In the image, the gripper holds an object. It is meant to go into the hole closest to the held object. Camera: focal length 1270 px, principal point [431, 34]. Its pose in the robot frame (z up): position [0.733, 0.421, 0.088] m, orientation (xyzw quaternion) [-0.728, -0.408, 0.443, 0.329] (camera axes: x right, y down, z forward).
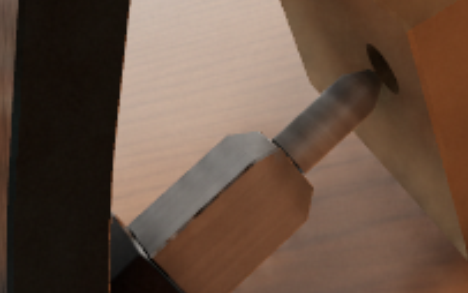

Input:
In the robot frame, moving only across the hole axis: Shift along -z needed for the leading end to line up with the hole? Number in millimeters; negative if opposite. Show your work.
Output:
Move toward the bottom of the picture ≈ -0.3 mm, along [0.41, 0.08, -0.91]
Move to the far side ≈ -1.6 mm, along [-0.89, -0.17, -0.41]
z: -0.3 × -0.91 + -1.6 × -0.41 = 0.9 mm
Answer: -0.9

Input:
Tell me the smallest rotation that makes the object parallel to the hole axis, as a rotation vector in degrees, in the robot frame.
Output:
[-12, -2, -1]

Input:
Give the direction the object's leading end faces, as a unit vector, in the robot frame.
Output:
[-0.20, 0.96, 0.20]

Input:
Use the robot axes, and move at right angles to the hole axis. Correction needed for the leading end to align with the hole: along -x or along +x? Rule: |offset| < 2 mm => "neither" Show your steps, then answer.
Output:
Move toward the bottom of the picture ≈ -0.3 mm, along [0.41, 0.08, -0.91]
Move to the far side ≈ -1.6 mm, along [-0.89, -0.17, -0.41]
x: -0.3 × 0.41 + -1.6 × -0.89 = 1.3 mm
Answer: neither

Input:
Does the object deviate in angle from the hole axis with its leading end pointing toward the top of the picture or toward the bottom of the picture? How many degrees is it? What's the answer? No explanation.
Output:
Up, 11 deg

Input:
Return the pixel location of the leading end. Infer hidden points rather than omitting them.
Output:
[376, 75]

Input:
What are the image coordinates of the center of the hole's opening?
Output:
[382, 69]

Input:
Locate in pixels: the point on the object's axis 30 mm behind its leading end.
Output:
[179, 258]

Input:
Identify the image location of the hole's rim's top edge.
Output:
[367, 43]

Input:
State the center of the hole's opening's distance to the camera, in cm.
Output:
14.5 cm

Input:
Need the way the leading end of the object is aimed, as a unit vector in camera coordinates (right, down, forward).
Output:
[0.72, -0.66, 0.21]

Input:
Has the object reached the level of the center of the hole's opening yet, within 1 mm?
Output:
Yes

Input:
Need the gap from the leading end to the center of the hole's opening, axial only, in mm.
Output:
0.6 mm

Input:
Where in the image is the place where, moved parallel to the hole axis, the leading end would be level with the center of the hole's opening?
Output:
[381, 72]
